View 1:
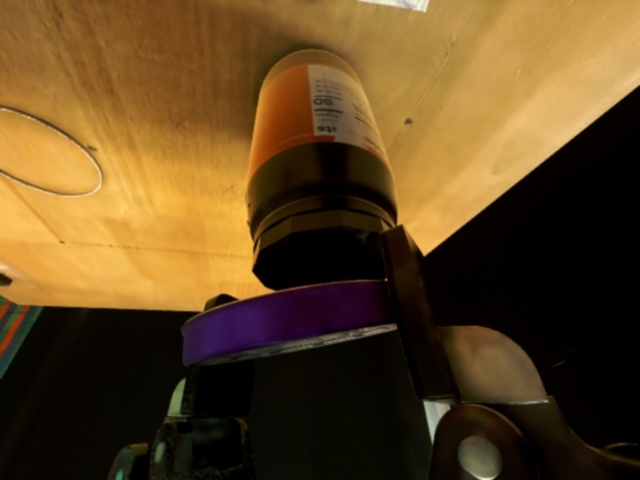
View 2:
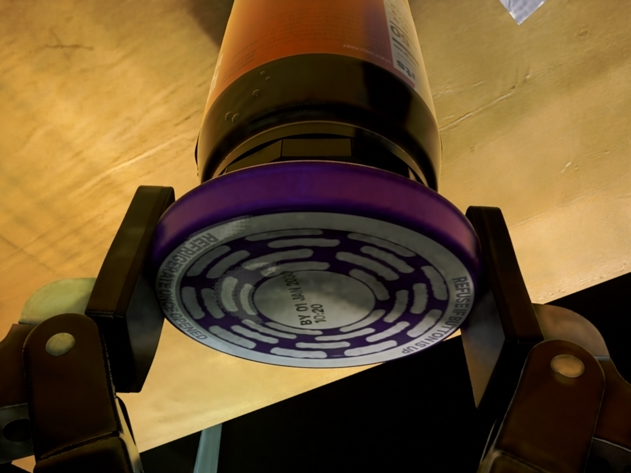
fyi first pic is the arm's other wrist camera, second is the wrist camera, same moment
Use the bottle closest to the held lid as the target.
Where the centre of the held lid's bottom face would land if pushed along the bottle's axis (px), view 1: (301,257)
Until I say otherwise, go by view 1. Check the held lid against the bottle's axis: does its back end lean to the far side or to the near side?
Far side
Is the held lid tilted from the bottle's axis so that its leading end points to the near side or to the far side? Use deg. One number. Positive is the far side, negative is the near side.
-10
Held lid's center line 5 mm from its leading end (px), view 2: (314,287)
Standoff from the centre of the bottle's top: 21 mm
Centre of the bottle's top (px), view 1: (328,271)
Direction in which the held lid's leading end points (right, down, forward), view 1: [-0.18, -0.89, 0.42]
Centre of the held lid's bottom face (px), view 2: (315,267)
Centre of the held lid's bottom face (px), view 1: (303,313)
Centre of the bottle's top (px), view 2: (318,250)
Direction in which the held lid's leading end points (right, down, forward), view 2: [0.02, -0.82, 0.57]
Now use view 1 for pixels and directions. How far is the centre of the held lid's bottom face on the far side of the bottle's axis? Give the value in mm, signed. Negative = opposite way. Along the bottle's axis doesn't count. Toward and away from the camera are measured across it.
-12
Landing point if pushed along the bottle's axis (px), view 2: (315,202)
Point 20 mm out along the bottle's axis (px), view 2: (318,312)
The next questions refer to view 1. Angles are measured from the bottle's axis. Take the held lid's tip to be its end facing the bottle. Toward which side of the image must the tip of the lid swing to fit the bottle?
Right
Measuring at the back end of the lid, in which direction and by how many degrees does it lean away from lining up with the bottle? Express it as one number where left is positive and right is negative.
-6°
